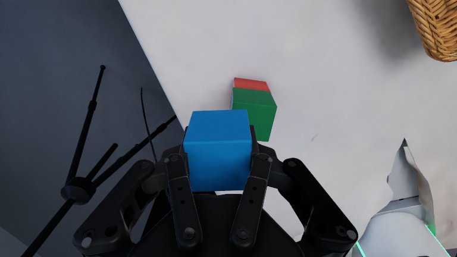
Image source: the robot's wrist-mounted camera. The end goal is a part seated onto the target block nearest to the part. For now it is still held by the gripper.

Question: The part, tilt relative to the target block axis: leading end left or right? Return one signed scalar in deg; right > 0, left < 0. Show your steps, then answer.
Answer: Leading end at (221, 133)
30 mm back along its center line: (220, 152)
If it were straight, that would be at (220, 151)
The difference has a component of 0.2 px left
At about 1.2 px/mm, that's 0.2 / 1.2 = 0.2 mm
Its rear end leans asin(0.2 / 30) = 0° that way
Answer: 0

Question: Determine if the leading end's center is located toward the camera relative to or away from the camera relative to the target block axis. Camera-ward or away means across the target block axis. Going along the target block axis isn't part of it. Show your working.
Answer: Leading end at (221, 133), target block at (252, 123)
Gap along the axis ≈ 44.9 mm
Pushed straight on, it lands at (222, 112)
Its miss has a component of 13.3 px toward the camera
Scale that way ≈ 0.77 px/mm
Offset = 13.3 / 0.77 = 17.3 mm
Answer: Toward

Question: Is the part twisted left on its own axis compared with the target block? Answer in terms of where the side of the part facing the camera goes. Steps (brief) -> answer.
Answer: Across its leading end, its midline runs from (195, 133) to (246, 132)
Matched to the target block, that would run from (195, 130) to (246, 135)
So it's rolled about 9° left
Answer: Yes

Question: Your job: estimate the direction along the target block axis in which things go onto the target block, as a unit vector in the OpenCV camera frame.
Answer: [0.00, -0.50, 0.87]
